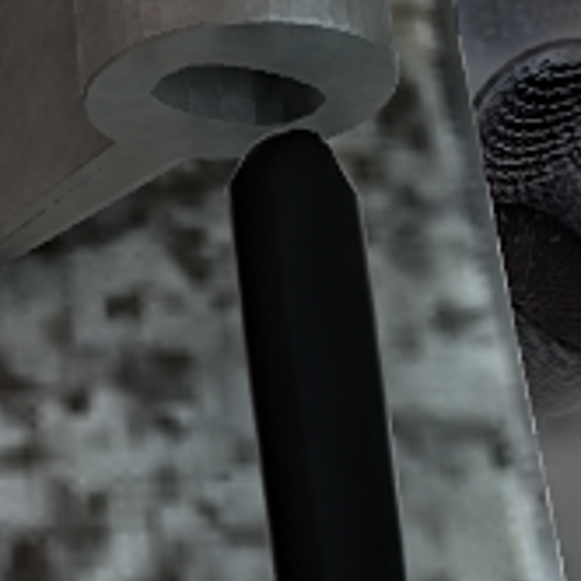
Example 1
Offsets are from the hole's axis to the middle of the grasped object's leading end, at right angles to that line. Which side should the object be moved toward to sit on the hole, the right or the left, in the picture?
left
